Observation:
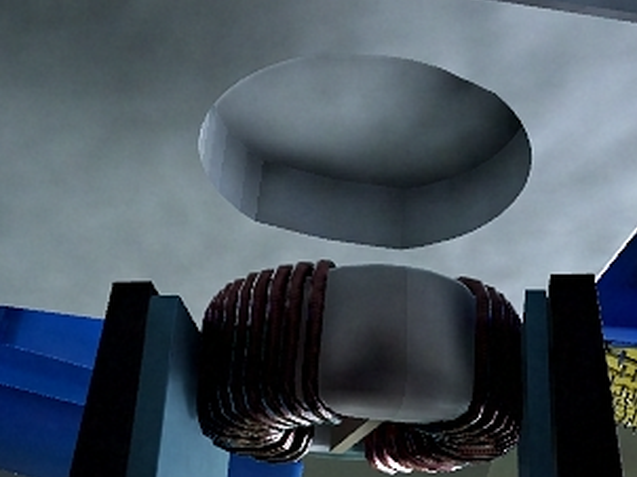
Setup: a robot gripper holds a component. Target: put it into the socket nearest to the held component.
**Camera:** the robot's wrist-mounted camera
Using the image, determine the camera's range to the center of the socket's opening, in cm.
13.4 cm
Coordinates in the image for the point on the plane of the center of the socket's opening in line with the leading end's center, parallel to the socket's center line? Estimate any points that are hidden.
(372, 163)
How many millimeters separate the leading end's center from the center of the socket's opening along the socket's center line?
20.2 mm
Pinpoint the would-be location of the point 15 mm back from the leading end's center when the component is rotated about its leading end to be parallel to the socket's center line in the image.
(353, 425)
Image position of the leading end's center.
(361, 306)
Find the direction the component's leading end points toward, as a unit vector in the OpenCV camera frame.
[0.05, -0.96, 0.29]
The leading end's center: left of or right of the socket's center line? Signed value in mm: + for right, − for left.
+1.2
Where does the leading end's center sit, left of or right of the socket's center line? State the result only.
right
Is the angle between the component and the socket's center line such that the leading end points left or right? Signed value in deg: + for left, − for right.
+2
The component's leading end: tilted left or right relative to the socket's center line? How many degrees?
left, 2 degrees
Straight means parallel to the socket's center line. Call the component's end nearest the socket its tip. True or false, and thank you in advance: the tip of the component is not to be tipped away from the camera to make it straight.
False
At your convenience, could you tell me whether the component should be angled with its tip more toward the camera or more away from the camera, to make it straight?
Away
